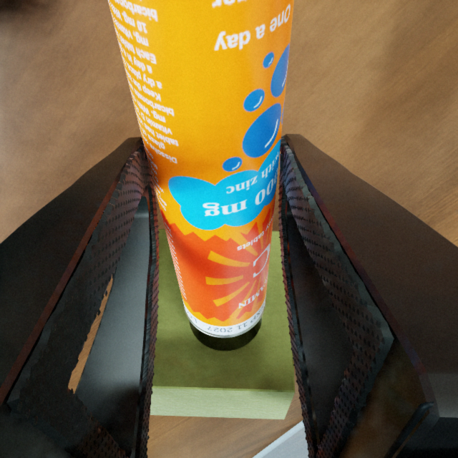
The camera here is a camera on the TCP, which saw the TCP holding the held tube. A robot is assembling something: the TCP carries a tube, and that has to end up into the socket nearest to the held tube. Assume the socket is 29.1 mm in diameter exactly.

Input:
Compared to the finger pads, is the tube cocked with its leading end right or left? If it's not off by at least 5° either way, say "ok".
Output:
ok
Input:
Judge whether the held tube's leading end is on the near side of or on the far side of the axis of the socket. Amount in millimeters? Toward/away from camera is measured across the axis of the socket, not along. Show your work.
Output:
Leading end at (224, 298), socket at (225, 314)
Gap along the axis ≈ 27.6 mm
Pushed straight in, it lands at (226, 328)
Its miss has a component of 13.5 px to the near side
Scale that way ≈ 2.4 px/mm
Offset = 13.5 / 2.4 = 5.6 mm
=> Near side, 5.6 mm
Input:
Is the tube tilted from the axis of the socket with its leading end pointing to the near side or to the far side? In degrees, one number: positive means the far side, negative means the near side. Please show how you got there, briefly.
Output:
Leading end at (224, 298)
50 mm back along its center line: (217, 208)
If it were straight, that would be at (217, 212)
The difference has a component of 4.1 px to the far side
At about 3.28 px/mm, that's 4.1 / 3.28 = 1.2 mm
Its back end leans asin(1.2 / 50) = 1° that way, so its leading end points to the near side
=> -1
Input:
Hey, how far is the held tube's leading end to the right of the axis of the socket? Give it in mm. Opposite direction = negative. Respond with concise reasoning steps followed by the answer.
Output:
Leading end at (224, 298), socket at (225, 314)
Gap along the axis ≈ 27.6 mm
Pushed straight in, it lands at (226, 328)
Its miss has a component of 0.4 px right
Scale that way ≈ 2.54 px/mm
Offset = 0.4 / 2.54 = 0.2 mm
=> 0.2
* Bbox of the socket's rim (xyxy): [189, 282, 262, 350]
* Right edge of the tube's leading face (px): (265, 295)
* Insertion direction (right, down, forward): [0.02, 0.55, 0.83]
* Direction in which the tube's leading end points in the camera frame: [0.03, 0.57, 0.82]
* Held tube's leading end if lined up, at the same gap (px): (222, 283)
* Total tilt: 1°
